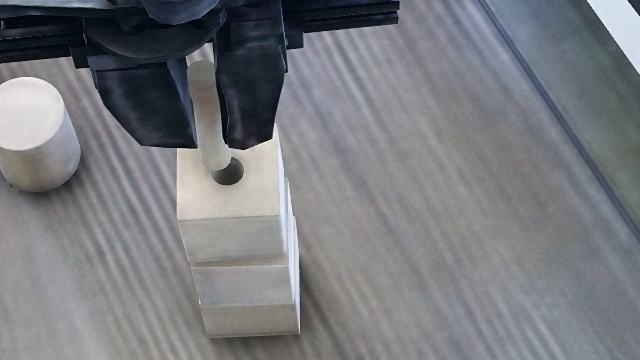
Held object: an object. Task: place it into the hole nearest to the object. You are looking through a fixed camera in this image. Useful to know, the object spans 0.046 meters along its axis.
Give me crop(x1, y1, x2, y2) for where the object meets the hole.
crop(160, 90, 280, 210)
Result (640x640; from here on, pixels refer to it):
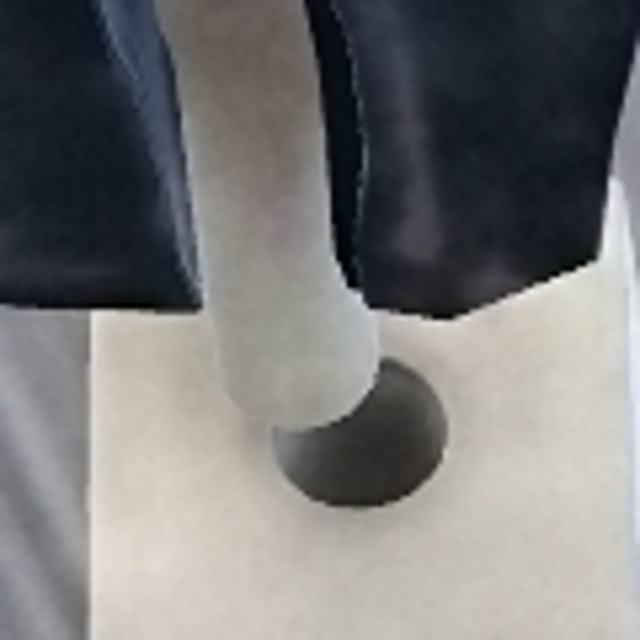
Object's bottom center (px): (299,360)
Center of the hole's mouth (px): (358,431)
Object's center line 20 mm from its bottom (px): (269,180)
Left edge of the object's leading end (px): (218,375)
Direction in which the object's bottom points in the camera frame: [0.01, 0.44, 0.90]
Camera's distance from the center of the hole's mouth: 41.1 cm
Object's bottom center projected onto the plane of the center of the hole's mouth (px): (306,398)
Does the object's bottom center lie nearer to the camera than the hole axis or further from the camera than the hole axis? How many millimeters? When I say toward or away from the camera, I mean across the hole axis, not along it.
3 mm further
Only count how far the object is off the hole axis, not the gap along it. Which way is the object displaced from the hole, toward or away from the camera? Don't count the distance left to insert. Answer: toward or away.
away
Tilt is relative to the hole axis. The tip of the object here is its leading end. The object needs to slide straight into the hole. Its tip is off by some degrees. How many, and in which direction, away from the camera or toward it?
3 degrees, away from the camera.
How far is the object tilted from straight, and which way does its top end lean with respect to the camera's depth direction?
3 degrees, top end toward the camera
